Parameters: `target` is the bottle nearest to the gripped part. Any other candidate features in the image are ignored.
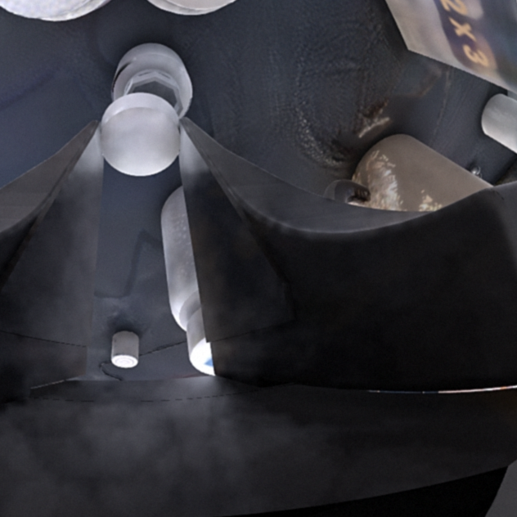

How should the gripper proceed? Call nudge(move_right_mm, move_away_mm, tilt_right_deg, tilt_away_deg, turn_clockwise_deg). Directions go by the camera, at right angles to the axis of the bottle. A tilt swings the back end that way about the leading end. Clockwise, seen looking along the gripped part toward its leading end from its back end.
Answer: nudge(4.6, -4.7, 0, -8, 0)
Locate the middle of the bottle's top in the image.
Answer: (152, 106)
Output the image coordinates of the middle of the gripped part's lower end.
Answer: (140, 126)
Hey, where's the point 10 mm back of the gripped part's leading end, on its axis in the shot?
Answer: (140, 142)
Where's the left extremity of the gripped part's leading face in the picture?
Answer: (101, 128)
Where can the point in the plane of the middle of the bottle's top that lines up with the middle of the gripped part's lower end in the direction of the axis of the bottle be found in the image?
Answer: (140, 119)
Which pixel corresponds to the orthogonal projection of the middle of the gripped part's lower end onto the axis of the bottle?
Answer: (153, 113)
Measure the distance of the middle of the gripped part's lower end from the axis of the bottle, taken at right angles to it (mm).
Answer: 6.6 mm
